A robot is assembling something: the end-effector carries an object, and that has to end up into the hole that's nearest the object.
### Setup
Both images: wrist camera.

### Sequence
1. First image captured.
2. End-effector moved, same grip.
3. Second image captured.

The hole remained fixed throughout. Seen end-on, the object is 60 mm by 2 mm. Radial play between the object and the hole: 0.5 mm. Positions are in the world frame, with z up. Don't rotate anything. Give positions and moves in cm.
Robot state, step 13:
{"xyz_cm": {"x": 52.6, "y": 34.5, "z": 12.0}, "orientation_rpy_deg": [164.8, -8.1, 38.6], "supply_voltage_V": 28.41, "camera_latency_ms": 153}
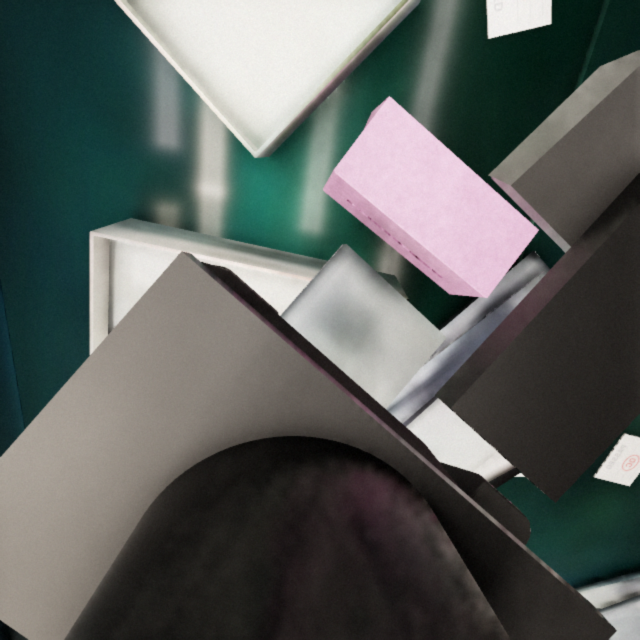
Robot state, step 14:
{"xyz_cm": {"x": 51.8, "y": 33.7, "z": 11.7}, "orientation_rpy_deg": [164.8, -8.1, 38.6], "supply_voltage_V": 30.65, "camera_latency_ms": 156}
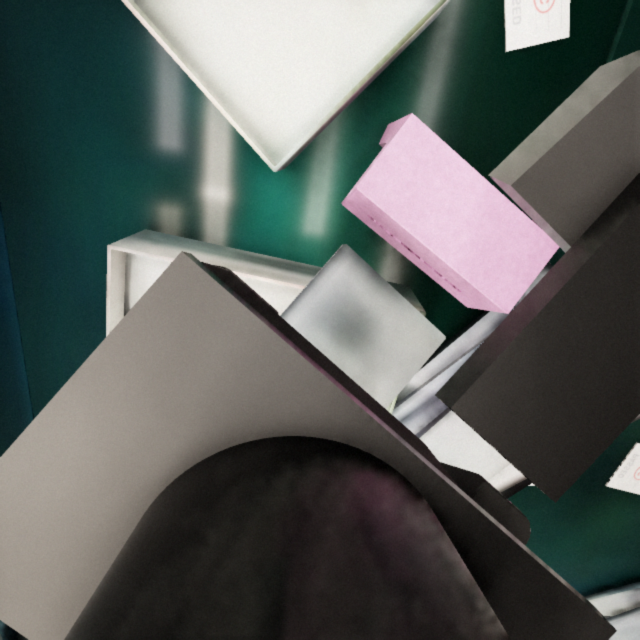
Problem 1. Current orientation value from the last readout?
[164.8, -8.1, 38.6]
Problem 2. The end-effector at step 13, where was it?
{"x": 52.6, "y": 34.5, "z": 12.0}
